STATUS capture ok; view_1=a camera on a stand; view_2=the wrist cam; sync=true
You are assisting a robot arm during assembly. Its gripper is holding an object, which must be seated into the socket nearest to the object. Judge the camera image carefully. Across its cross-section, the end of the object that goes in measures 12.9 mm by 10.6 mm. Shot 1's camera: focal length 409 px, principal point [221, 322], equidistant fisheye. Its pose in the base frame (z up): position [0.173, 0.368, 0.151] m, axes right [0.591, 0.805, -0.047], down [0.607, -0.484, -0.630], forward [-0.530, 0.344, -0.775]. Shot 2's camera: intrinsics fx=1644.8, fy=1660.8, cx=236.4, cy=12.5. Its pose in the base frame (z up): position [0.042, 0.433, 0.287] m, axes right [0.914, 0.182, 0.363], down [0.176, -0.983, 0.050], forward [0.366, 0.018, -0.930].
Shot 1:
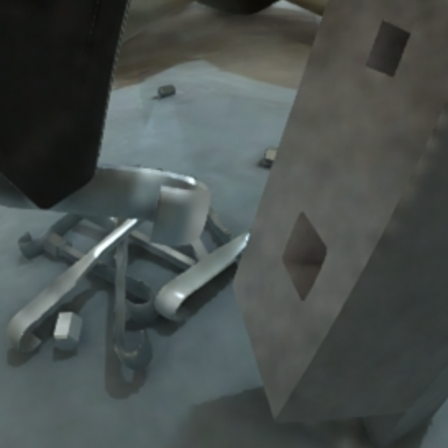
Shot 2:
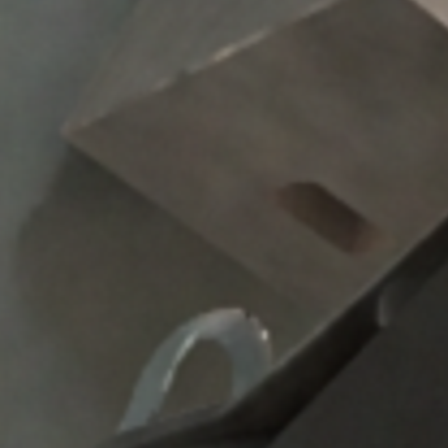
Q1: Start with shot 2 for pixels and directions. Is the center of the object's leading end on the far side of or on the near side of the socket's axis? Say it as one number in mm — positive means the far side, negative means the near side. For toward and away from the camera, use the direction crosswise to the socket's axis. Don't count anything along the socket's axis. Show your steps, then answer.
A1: Shot 2: leading end at [237, 321], socket at [330, 218]
Shot 1: leading end at [205, 213], socket at [302, 255]
Let g be the gap along the axis, d the offset away from shot 2's camera, and s the offset to the right in shot 2
s ≈ -4.6 mm
In shot 2 it looks 15.8 mm out along the axis: 0.92 g + 0.38 d = 15.8
In shot 1 it looks -5.7 mm across the axis (down is positive): 0.98 d + 0.18 s = -5.7
Solving: g = 19.2 mm, d = -5.0 mm
Answer: -5.0
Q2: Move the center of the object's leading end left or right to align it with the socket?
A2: Right
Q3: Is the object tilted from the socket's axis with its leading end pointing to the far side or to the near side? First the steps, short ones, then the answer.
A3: Leading end at [237, 321]
10 mm back along its center line: [200, 395]
If it were straight, that would be at [199, 396]
The difference has a component of 1.1 px to the near side
At about 2.32 px/mm, that's 1.1 / 2.32 = 0.5 mm
Its rear end leans asin(0.5 / 10) = 3° that way, so its leading end points to the far side
Answer: Far side
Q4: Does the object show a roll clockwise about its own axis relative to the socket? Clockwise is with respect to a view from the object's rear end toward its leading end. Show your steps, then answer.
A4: Across its leading end, its midline runs from [211, 305] to [263, 337]
Matched to the socket, that would run from [213, 304] to [261, 338]
So it's rolled about 9° counterclockwise
Answer: No
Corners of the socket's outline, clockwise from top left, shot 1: [300, 208], [329, 251], [303, 305], [280, 258]
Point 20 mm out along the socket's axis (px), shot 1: [202, 244]
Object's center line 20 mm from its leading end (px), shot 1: [97, 198]
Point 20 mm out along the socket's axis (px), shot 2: [262, 357]
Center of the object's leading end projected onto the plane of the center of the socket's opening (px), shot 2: [304, 188]
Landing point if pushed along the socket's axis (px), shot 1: [297, 226]
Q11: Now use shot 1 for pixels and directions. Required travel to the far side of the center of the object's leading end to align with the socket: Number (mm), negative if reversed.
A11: -3.8
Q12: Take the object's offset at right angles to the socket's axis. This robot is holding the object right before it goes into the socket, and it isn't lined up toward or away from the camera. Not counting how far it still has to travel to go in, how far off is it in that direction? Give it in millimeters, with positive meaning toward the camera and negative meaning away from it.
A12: -3.8 mm
